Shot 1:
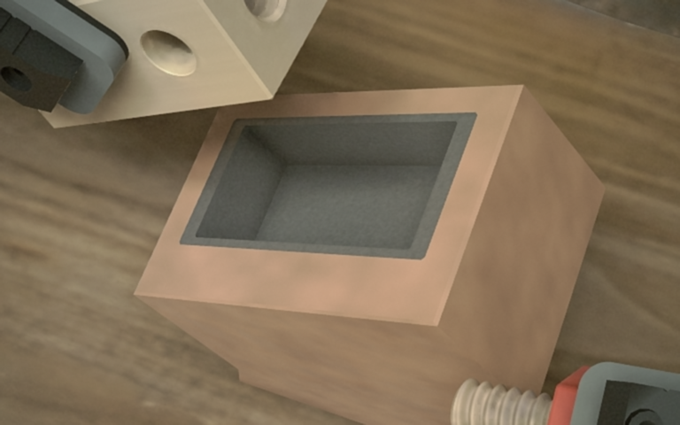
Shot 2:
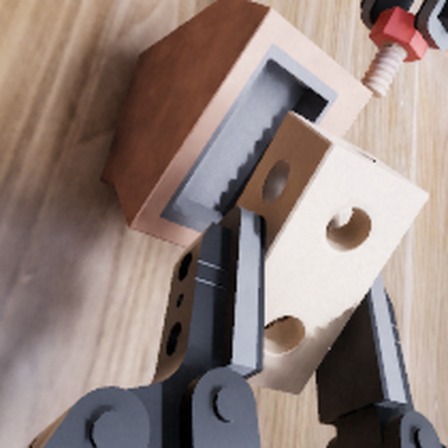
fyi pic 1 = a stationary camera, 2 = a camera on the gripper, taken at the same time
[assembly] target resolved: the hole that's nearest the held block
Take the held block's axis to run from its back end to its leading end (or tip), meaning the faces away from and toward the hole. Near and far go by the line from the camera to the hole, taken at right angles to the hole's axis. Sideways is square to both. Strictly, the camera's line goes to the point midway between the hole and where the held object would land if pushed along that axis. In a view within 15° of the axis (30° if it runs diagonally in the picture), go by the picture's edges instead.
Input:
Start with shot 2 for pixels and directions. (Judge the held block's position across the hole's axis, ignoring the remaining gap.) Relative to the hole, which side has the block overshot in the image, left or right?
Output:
Left

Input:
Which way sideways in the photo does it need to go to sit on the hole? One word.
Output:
right

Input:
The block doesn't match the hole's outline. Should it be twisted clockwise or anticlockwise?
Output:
clockwise

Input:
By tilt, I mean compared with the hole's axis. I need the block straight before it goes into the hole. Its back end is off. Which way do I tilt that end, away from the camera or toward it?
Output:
Away from the camera.

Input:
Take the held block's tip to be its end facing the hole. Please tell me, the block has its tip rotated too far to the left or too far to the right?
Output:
Too far to the right.

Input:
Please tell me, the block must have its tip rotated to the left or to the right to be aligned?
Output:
To the left.
